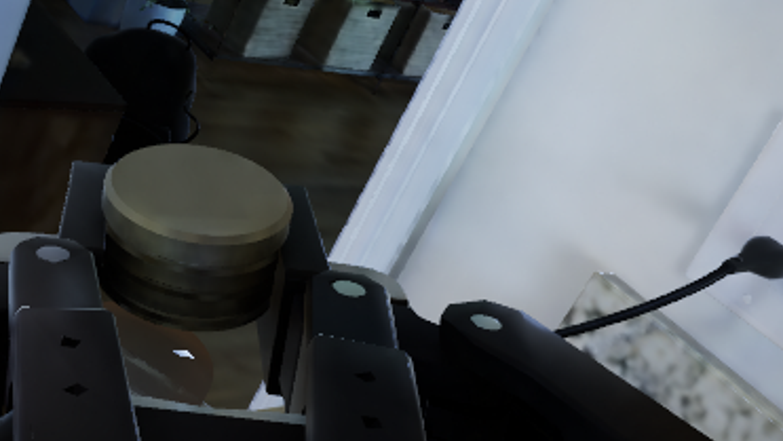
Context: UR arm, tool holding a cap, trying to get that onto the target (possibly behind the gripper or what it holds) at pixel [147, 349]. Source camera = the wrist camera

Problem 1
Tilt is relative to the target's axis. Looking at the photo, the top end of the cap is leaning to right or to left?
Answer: left
